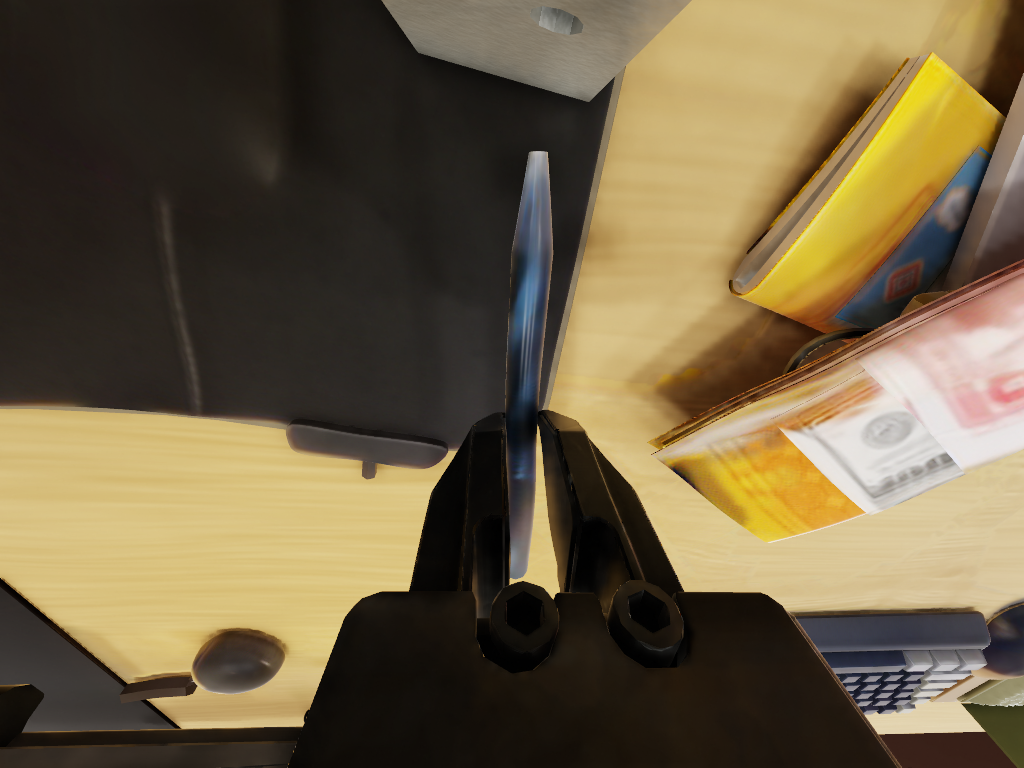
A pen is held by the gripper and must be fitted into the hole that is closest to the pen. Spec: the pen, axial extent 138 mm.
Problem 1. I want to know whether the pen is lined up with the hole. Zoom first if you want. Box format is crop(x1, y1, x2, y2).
crop(310, 0, 780, 470)
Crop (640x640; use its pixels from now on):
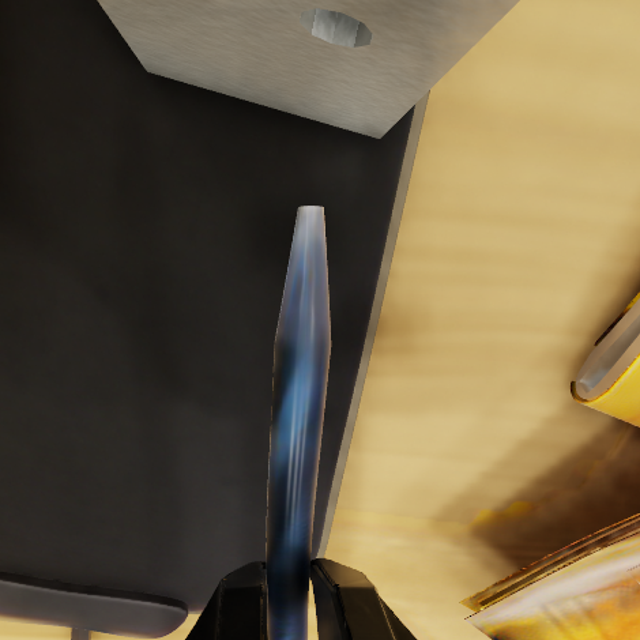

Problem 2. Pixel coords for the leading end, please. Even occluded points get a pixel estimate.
(310, 207)

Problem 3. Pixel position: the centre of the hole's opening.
(336, 29)

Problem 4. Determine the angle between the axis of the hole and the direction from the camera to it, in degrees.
73

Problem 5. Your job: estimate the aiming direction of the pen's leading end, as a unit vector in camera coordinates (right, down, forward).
[0.02, -0.88, -0.48]

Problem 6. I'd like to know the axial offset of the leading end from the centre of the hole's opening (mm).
21

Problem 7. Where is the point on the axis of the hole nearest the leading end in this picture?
(299, 207)

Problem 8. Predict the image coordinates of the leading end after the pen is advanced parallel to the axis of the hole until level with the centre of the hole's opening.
(352, 14)

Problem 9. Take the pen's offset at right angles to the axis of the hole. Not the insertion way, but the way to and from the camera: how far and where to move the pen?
6 mm farther from the camera

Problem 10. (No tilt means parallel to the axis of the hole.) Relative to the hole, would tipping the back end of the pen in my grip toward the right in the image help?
No

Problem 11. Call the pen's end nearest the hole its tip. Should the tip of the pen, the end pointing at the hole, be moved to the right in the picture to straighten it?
Yes

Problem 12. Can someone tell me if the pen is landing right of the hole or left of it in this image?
It's landing right of it.

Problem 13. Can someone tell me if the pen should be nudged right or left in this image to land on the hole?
It should be nudged left.

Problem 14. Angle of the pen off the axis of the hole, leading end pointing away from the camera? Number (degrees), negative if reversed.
1

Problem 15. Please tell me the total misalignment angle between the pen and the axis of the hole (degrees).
11
